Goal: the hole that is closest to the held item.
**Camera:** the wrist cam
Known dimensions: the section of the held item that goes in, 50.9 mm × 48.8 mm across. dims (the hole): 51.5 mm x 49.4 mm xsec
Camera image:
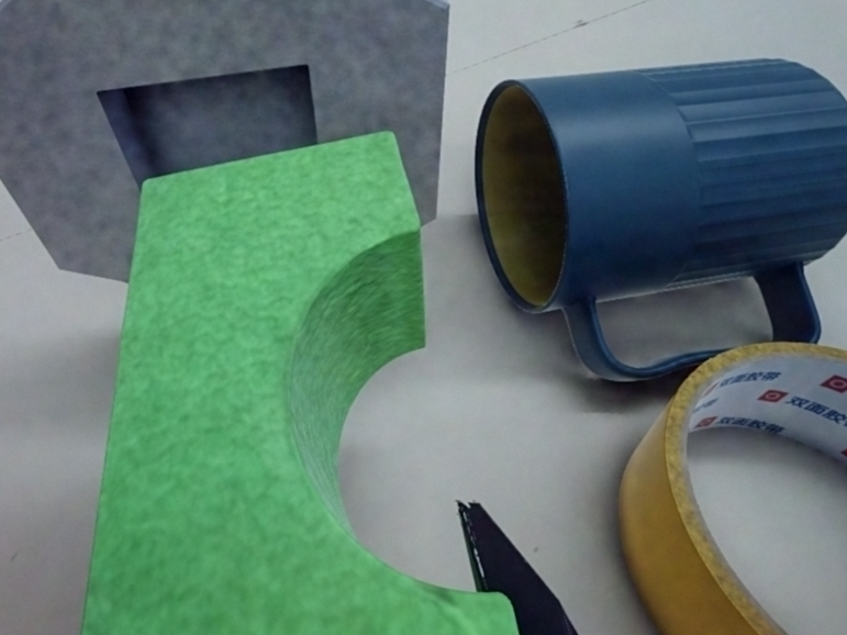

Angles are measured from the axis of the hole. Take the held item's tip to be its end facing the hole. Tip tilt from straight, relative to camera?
8° toward the camera.
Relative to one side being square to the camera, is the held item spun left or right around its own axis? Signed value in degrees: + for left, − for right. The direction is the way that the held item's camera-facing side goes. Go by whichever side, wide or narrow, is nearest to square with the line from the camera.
10
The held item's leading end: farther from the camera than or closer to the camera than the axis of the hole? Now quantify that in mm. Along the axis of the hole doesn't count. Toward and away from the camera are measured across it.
5 mm closer
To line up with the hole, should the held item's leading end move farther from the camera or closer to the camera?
farther
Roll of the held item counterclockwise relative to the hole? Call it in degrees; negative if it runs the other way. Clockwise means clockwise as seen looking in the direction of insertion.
6
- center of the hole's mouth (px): (224, 158)
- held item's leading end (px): (293, 226)
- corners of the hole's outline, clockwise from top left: (95, 91), (308, 63), (327, 211), (158, 234)
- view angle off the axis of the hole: 37°
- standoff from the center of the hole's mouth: 32 mm
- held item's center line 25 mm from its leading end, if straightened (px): (300, 315)
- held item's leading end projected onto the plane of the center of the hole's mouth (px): (287, 145)
